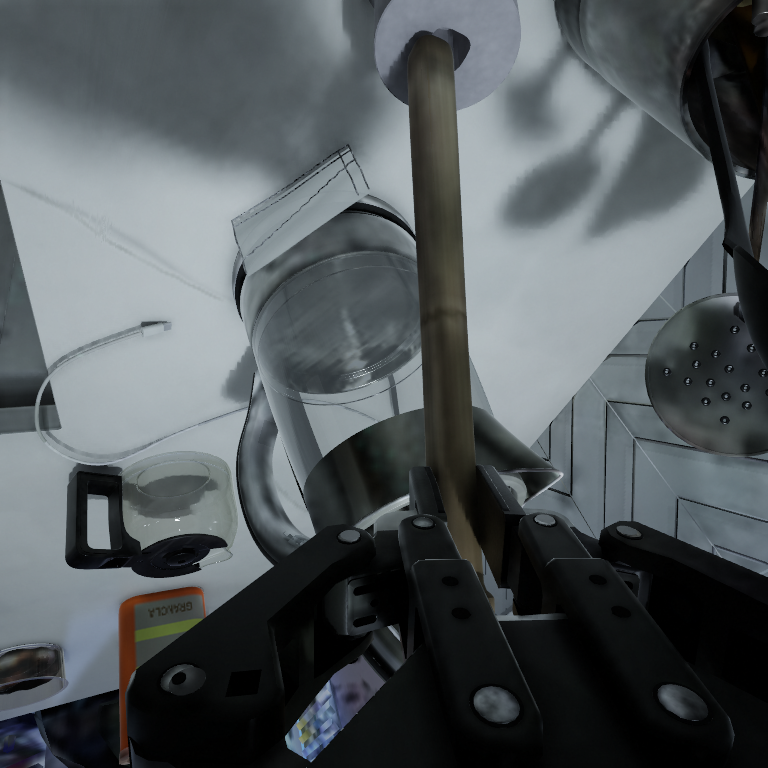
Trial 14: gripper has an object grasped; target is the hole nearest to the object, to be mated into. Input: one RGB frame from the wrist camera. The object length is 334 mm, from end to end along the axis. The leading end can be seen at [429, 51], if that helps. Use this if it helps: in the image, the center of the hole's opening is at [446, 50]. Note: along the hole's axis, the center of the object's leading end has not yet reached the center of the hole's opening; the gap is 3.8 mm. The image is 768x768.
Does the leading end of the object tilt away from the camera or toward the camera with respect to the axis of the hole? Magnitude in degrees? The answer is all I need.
Toward, 1 degree
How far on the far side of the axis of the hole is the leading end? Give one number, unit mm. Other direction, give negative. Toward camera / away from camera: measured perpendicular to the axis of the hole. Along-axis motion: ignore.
-3.5
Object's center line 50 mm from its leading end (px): [433, 134]
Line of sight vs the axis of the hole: 35 degrees
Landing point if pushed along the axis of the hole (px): [429, 45]
